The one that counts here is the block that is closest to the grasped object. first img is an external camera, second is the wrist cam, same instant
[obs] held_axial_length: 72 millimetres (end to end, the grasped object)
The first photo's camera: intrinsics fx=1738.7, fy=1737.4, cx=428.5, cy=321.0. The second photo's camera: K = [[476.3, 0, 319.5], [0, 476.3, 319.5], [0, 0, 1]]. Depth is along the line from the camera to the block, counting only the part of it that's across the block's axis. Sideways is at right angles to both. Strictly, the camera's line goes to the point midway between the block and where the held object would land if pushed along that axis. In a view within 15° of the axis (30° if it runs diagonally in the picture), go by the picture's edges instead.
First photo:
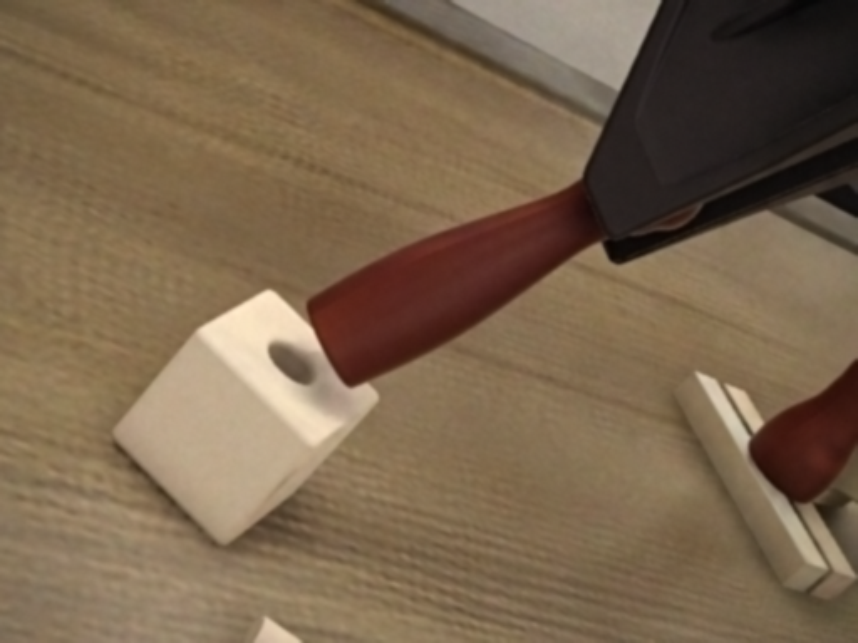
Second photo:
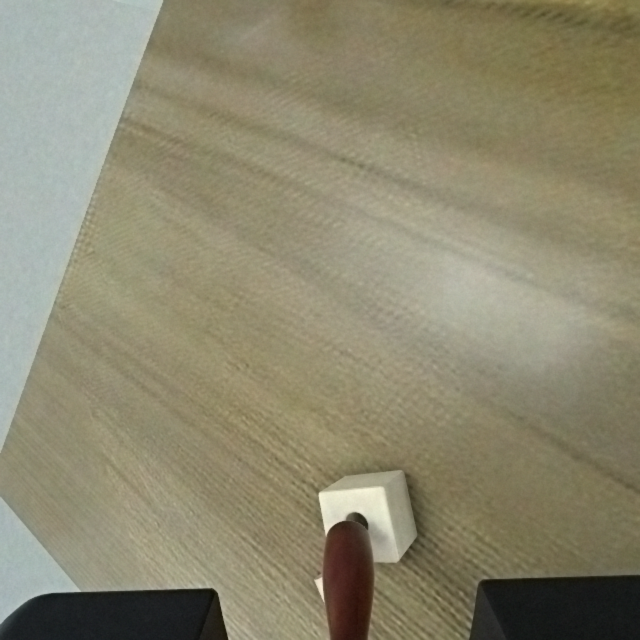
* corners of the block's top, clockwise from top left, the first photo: (197, 325), (271, 284), (383, 395), (319, 447)
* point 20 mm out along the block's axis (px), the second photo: (335, 544)
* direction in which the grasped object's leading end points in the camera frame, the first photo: [-0.89, 0.44, 0.07]
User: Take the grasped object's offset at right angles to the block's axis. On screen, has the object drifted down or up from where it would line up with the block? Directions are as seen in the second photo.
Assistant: Down
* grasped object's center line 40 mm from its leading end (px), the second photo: (351, 624)
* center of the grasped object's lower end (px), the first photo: (326, 345)
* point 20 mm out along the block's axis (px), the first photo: (362, 284)
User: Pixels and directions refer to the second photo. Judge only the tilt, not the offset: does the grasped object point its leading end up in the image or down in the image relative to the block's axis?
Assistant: up
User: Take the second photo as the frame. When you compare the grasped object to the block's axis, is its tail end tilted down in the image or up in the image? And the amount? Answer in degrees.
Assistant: down, 28 deg
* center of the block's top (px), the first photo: (294, 362)
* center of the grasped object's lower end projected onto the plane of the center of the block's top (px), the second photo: (355, 532)
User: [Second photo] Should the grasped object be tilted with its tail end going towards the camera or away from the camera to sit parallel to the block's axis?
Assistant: away
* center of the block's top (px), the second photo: (355, 526)
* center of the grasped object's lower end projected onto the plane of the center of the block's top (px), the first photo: (302, 373)
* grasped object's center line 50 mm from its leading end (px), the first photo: (586, 216)
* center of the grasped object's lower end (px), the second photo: (348, 539)
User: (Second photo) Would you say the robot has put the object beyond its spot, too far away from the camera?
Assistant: Yes
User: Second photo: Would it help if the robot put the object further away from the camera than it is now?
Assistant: No
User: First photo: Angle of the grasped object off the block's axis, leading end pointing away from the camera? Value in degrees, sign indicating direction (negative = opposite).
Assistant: -19
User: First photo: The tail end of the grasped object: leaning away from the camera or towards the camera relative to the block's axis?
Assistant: away
